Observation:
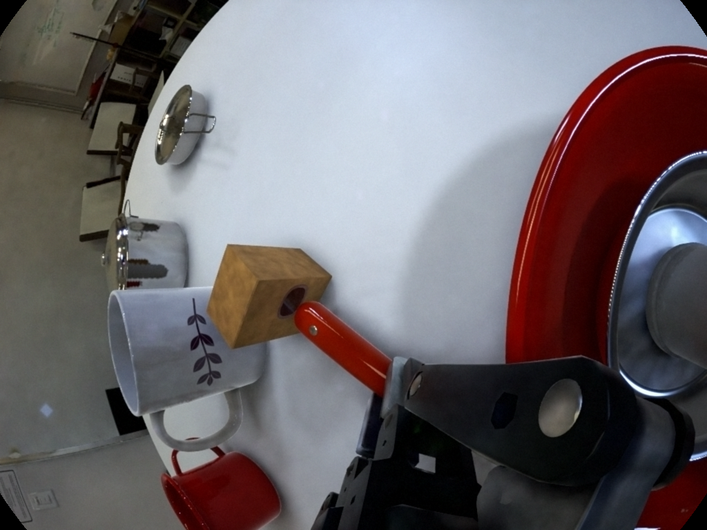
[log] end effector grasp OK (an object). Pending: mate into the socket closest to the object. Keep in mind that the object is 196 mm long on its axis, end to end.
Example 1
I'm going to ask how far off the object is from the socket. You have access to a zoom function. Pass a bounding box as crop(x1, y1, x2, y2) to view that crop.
crop(260, 240, 410, 390)
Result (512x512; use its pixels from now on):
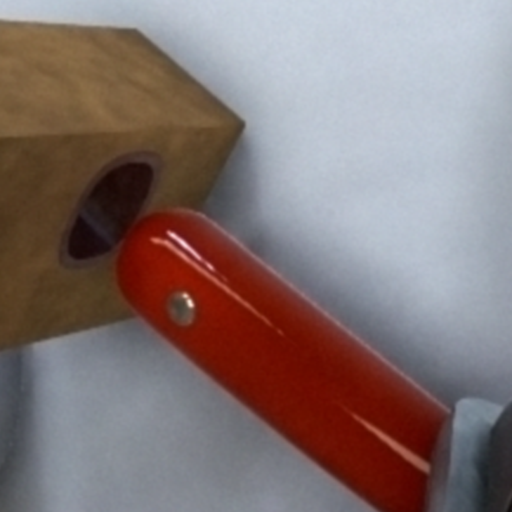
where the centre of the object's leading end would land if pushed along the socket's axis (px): (111, 211)
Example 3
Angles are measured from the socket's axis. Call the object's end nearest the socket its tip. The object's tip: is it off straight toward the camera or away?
Away, by 4°.
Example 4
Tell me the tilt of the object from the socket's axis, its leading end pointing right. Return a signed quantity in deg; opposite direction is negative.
-4
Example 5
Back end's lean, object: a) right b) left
a
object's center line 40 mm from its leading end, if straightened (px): (323, 418)
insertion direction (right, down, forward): [-0.70, -0.55, 0.45]
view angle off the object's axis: 57 deg
